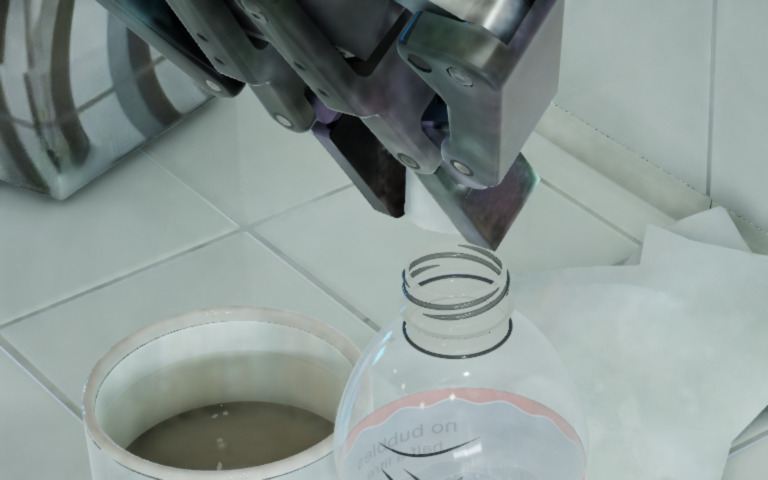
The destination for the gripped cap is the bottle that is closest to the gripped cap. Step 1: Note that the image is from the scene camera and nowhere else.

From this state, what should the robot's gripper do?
Tilt the gripped cap's rear end 2° left and 8° towards the camera, pivoting on its lower end. Move the gripped cap 1.4 mm left and 4.3 mm towards the camera. Then push it straight on.
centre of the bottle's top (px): (455, 266)
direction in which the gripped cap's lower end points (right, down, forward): [0.00, 0.90, 0.43]
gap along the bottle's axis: 12.7 mm
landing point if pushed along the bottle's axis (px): (460, 256)
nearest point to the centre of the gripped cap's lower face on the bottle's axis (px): (454, 221)
